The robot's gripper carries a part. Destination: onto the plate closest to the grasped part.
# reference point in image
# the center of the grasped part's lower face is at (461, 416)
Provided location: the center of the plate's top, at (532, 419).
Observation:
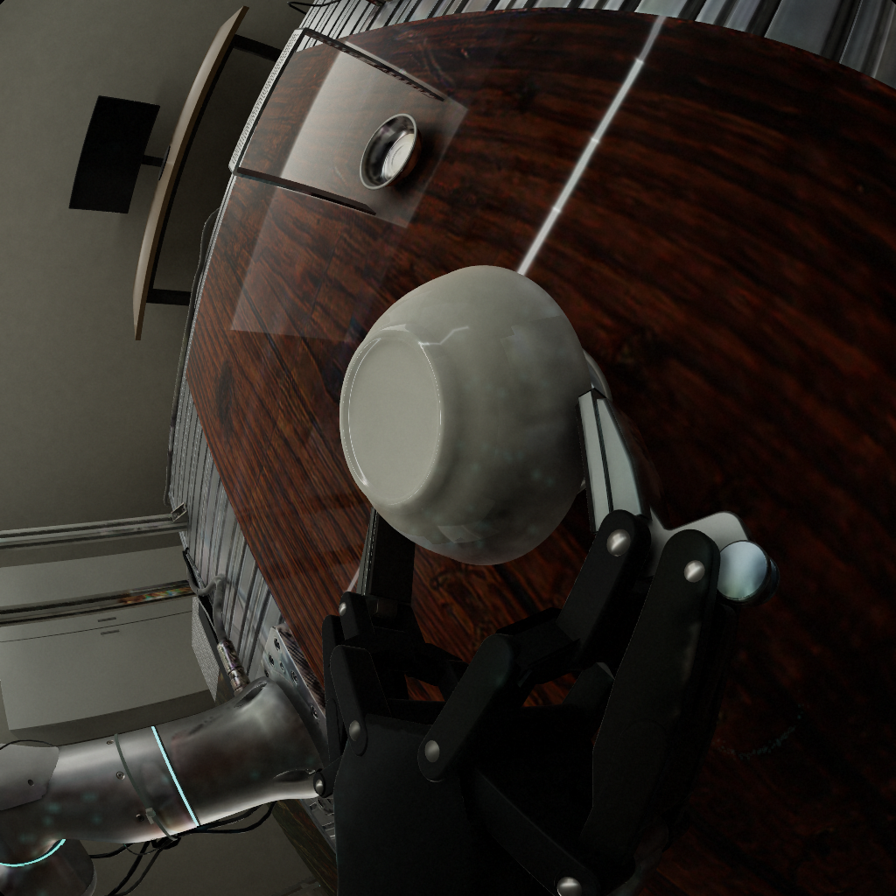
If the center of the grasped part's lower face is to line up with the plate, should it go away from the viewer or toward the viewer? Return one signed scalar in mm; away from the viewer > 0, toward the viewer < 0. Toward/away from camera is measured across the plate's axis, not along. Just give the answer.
5.4
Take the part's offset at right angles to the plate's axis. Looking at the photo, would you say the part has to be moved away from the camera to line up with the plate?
Yes
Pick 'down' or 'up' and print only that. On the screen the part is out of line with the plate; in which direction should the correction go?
down
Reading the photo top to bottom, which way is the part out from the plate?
Toward the top
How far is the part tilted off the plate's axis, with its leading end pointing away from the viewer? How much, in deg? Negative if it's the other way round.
-2
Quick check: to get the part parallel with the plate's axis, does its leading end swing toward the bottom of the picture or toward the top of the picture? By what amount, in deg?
1° down
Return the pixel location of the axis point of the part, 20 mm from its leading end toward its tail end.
(416, 417)
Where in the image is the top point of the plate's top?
(532, 332)
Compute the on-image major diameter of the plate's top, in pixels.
174
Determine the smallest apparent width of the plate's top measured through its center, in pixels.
146
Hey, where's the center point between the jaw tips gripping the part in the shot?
(478, 435)
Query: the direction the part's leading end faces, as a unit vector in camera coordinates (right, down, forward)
[0.72, -0.06, 0.69]
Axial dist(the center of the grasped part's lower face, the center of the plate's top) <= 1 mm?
No
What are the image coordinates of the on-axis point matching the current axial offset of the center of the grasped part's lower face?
(450, 419)
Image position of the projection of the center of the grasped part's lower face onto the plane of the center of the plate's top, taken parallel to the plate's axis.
(543, 417)
